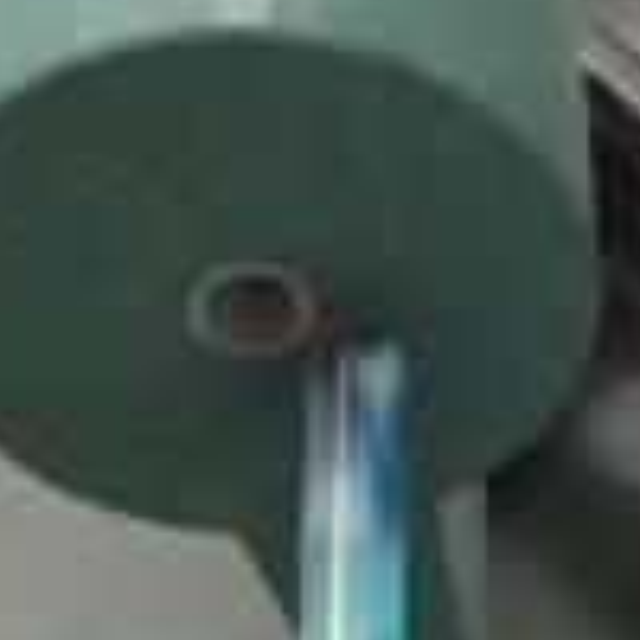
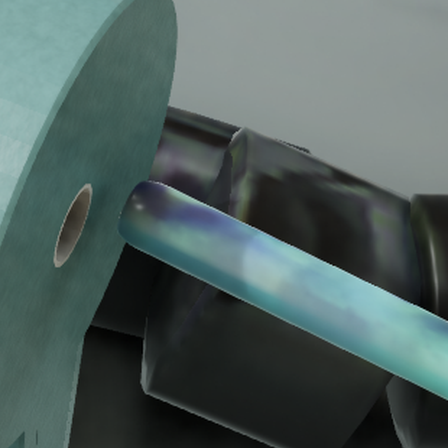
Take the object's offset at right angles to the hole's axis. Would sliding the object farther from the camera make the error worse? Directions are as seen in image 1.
Yes
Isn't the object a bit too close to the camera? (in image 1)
No
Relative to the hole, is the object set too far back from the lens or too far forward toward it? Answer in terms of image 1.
Too far back from the lens, 0.8 mm.
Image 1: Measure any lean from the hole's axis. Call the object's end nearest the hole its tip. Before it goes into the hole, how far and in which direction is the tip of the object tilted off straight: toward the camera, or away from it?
5° toward the camera
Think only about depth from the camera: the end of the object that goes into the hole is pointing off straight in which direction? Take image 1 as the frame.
Toward the camera
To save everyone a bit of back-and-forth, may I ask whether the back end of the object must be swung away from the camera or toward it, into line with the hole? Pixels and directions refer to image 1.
Toward
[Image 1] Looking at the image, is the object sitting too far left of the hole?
No
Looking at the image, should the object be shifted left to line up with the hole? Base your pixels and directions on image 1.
Yes
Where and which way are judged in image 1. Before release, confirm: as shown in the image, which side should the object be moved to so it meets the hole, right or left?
Left
